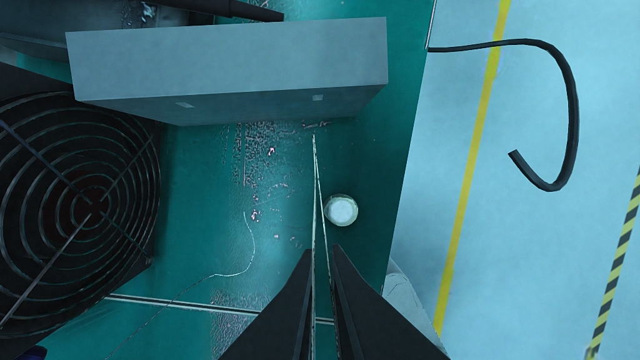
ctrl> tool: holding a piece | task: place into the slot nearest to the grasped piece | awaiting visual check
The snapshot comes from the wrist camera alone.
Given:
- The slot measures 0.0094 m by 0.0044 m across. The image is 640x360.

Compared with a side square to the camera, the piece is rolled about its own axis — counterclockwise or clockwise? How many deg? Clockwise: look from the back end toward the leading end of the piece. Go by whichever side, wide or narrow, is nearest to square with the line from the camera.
Unclear from this view: probably between 12 degrees clockwise and 25 degrees counterclockwise. A closer look or another angle would help.

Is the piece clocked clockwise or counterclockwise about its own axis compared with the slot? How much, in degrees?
Can't tell exactly from this view: somewhere between 25 degrees clockwise and 11 degrees counterclockwise. I'd look again from closer, or from another side.

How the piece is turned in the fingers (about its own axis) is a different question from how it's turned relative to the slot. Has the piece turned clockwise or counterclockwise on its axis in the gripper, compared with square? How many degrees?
Unclear from this view: somewhere between 19 degrees clockwise and 18 degrees counterclockwise. I'd look again from closer, or from another side.

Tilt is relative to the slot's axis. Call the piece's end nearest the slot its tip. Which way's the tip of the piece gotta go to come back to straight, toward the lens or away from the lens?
Toward

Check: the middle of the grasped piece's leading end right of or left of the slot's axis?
Left
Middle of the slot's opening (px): (317, 97)
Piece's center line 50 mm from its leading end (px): (319, 234)
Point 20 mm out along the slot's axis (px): (320, 137)
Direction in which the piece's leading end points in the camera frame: [-0.06, -0.98, 0.17]
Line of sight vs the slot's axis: 76 degrees
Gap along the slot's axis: 1.91 cm
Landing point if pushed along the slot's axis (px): (311, 97)
